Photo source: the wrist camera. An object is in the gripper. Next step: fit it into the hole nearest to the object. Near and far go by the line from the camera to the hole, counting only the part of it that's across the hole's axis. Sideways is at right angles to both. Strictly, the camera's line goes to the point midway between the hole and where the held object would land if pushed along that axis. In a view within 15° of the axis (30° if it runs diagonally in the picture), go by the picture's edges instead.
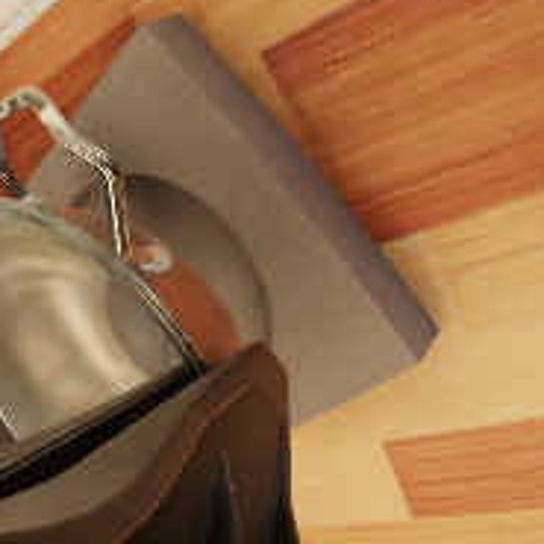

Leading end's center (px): [162, 333]
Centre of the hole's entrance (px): [154, 299]
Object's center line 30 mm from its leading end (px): [73, 403]
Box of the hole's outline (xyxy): [55, 174, 272, 412]
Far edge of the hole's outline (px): [91, 350]
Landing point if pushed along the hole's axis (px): [230, 278]
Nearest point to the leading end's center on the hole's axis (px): [85, 351]
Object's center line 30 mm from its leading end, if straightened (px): [82, 396]

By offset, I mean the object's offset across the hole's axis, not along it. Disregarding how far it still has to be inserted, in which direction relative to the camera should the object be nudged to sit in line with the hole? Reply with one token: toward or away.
away

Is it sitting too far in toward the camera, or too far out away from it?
Too far in toward the camera

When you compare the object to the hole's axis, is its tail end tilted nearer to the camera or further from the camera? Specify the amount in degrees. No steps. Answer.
Further, 10 degrees

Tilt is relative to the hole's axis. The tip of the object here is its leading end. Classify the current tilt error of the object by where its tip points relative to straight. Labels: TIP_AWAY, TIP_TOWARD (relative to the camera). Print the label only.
TIP_TOWARD
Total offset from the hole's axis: 30 mm
